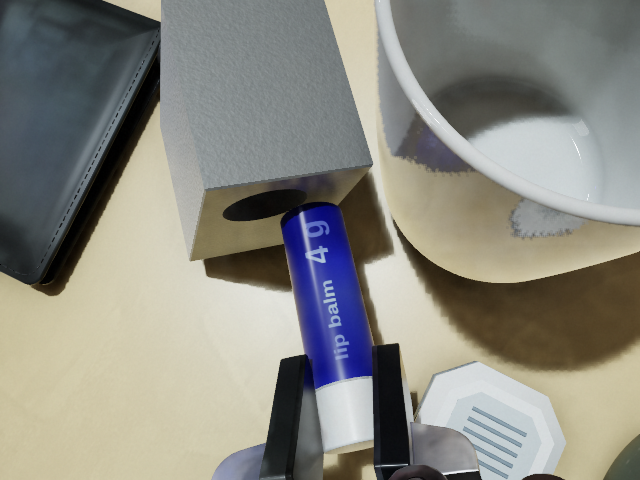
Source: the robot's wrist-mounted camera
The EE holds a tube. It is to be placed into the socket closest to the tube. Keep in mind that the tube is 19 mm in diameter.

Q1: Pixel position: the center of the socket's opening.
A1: [265, 206]
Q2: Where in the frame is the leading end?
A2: [310, 217]
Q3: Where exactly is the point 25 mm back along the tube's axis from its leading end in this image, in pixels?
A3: [327, 292]
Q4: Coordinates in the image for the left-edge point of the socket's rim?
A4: [223, 216]
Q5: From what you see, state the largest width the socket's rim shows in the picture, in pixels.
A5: 87
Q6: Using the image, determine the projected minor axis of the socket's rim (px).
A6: 25
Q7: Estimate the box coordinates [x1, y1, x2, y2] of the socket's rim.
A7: [222, 189, 307, 221]
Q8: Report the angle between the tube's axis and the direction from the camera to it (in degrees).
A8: 61
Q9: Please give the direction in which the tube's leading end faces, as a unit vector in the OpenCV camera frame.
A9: [-0.19, -0.87, 0.45]
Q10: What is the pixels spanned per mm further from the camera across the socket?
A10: 1.0
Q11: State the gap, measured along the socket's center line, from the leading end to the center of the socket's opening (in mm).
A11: 3.9
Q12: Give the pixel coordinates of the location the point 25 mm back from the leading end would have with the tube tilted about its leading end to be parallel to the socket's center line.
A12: [332, 296]
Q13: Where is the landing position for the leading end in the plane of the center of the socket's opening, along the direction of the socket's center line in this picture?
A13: [307, 205]
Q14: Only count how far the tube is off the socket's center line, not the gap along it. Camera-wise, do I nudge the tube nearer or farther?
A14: nearer
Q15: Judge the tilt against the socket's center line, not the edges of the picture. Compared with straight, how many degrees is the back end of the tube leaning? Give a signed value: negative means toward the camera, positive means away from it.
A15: -14°
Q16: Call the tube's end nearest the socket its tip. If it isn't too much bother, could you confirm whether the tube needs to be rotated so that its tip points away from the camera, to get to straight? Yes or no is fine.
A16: No
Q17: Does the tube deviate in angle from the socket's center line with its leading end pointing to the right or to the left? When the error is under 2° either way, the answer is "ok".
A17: Right
